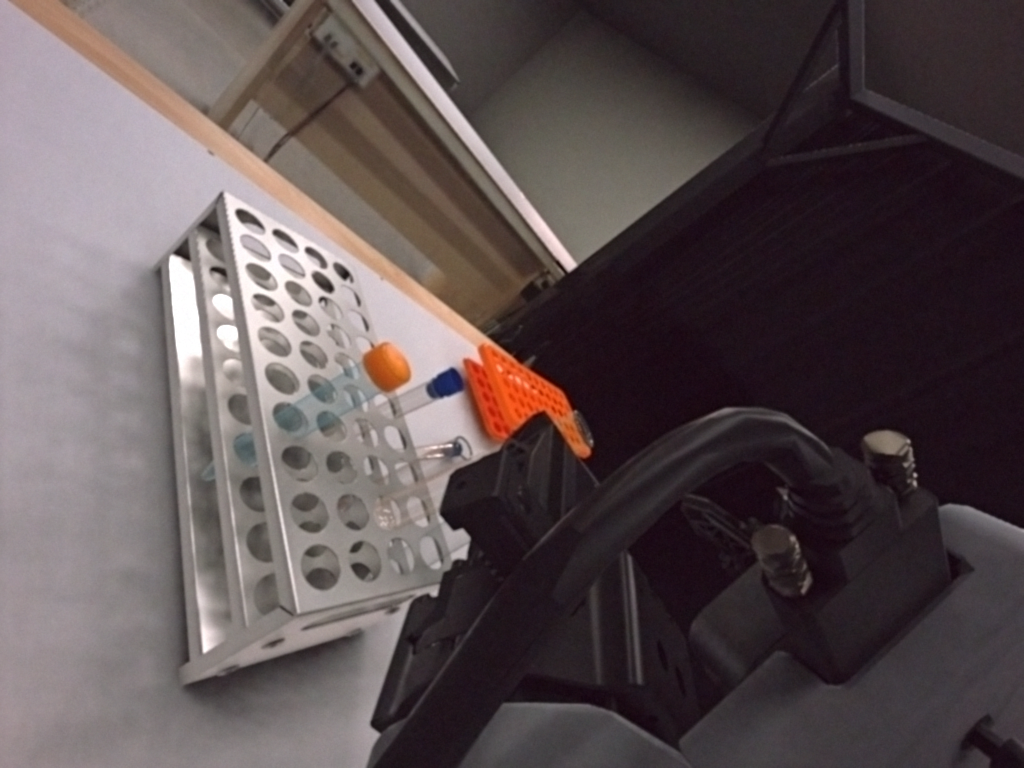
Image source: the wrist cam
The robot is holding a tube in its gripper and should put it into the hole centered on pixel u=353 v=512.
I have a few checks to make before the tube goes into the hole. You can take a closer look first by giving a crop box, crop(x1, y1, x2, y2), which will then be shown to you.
crop(290, 430, 490, 630)
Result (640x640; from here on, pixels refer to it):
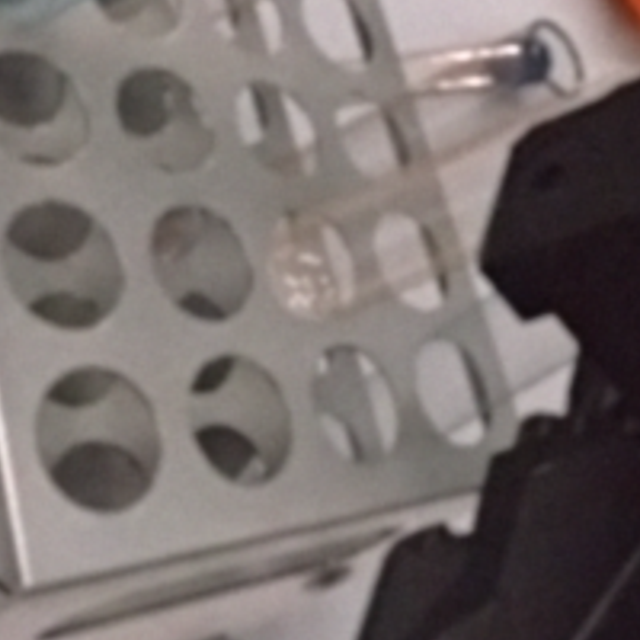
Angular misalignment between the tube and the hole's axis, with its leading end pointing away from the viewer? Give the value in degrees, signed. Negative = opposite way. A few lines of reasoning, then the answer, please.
If it were straight, the tube would be seen about 50° from end-on
It's seen about 52° from end-on
Its tail end leans 52 - 50 = 2° away from the viewer, so its leading end points toward the viewer
Answer: -2
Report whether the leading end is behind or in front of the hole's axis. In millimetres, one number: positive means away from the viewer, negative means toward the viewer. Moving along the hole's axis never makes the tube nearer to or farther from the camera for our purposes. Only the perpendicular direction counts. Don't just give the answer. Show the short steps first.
Leading end at [282, 281], hole at [202, 262]
Gap along the axis ≈ 17.1 mm
Pushed straight in, it lands at [197, 334]
Its miss has a component of 40.5 px toward the viewer
Scale that way ≈ 5.23 px/mm
Offset = 40.5 / 5.23 = 7.7 mm
Answer: -7.7
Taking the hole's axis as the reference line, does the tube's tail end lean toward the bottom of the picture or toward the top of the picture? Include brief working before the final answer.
Leading end at [282, 281]
30 mm back along its center line: [461, 204]
If it were straight, that would be at [443, 180]
The difference has a component of 29.3 px toward the bottom of the picture
At about 7.7 px/mm, that's 29.3 / 7.7 = 3.8 mm
Its tail end leans asin(3.8 / 30) = 7° that way, so its leading end points toward the top of the picture
Answer: down
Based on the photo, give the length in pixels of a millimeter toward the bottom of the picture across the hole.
6.9
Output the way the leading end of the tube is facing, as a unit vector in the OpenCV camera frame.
[-0.86, 0.42, 0.28]
